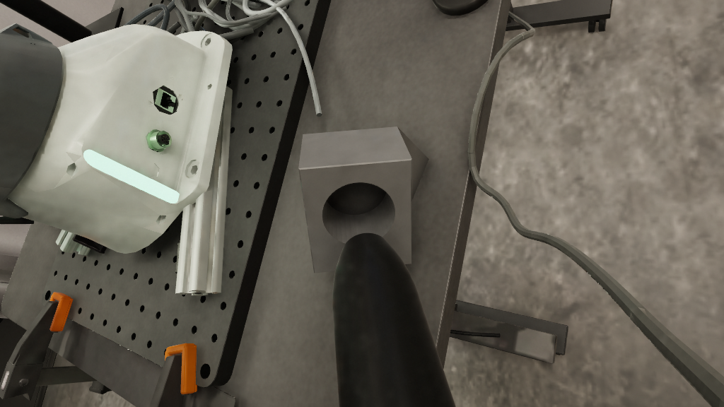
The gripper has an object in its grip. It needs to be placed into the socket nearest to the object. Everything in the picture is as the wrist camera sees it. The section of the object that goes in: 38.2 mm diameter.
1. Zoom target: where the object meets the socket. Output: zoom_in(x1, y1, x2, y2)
zoom_in(200, 87, 520, 407)
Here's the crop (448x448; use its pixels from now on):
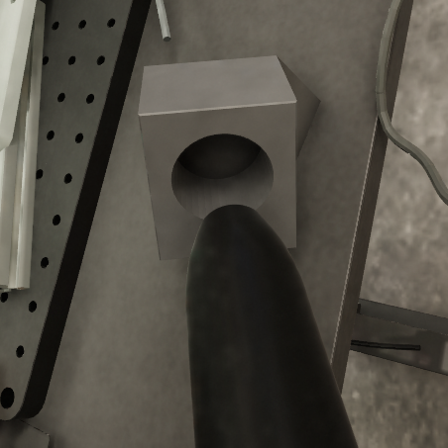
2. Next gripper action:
Shift the object 1 mm left and 15 mm closer to the camera. Then push it straight in.
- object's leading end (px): (231, 229)
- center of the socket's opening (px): (222, 179)
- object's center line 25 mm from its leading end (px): (240, 274)
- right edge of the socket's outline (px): (273, 172)
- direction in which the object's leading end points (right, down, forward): [-0.11, -0.52, 0.85]
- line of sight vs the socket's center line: 31.8°
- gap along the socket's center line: 12 mm
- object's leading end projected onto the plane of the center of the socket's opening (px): (229, 210)
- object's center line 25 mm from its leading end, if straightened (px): (238, 273)
